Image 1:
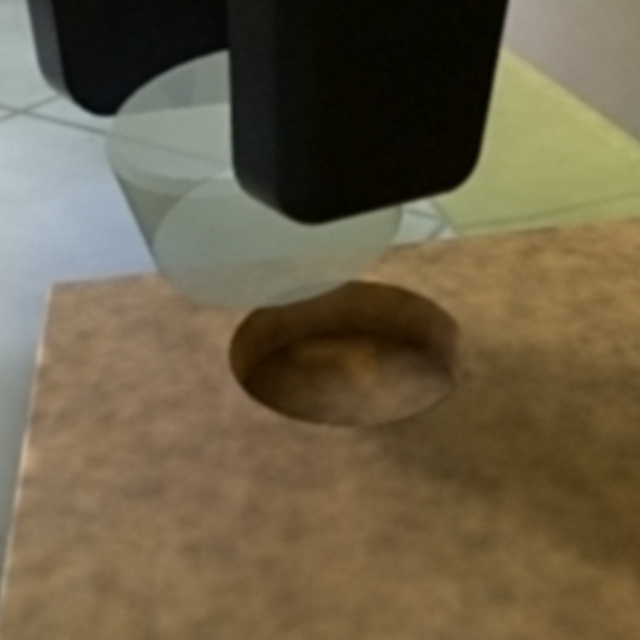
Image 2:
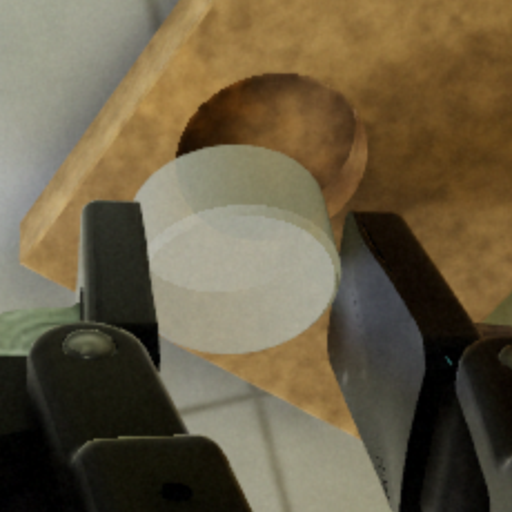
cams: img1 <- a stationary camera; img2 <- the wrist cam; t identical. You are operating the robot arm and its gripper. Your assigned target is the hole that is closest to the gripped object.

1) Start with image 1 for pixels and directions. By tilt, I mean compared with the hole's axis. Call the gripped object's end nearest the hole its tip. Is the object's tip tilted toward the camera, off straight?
No.

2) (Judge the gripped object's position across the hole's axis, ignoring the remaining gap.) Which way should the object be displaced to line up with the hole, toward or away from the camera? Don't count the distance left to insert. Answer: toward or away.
toward

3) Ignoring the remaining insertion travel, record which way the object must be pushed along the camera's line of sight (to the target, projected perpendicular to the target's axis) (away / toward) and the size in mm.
Toward, 5 mm

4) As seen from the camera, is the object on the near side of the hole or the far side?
far

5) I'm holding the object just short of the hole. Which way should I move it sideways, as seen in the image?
Right.

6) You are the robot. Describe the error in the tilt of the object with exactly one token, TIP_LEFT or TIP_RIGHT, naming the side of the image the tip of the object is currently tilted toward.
TIP_RIGHT

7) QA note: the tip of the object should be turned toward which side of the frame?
Left

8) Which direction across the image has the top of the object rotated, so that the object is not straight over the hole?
Left
